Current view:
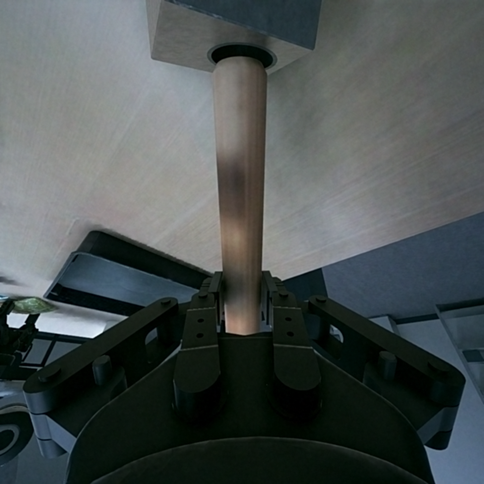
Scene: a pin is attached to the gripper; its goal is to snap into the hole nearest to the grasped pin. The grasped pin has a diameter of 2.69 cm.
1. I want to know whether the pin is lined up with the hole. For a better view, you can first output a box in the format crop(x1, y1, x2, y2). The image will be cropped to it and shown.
crop(130, 0, 400, 270)
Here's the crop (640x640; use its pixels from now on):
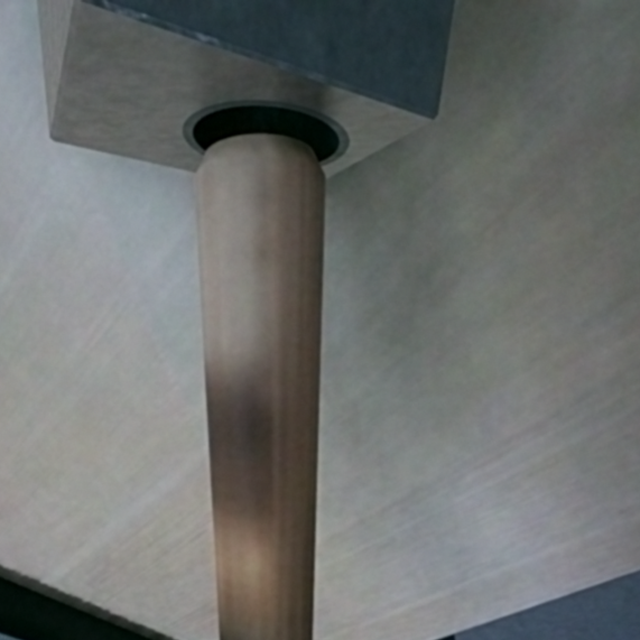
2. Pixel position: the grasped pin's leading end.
(259, 157)
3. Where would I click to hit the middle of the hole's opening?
(266, 141)
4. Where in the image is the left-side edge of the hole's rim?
(192, 135)
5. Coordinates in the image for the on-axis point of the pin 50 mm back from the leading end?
(263, 416)
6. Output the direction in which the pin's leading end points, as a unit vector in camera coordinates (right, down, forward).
[-0.01, -0.92, -0.39]
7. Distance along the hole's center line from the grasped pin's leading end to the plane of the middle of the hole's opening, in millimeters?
2 mm
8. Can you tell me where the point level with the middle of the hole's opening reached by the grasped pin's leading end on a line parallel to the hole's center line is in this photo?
(259, 147)
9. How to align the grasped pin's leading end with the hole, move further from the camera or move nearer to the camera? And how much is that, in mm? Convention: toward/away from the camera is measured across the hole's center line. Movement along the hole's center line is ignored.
nearer, 3 mm
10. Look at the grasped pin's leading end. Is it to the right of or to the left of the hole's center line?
left
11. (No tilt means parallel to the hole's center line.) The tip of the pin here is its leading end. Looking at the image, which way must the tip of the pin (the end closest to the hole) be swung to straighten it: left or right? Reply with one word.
right
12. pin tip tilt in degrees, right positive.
-3.7
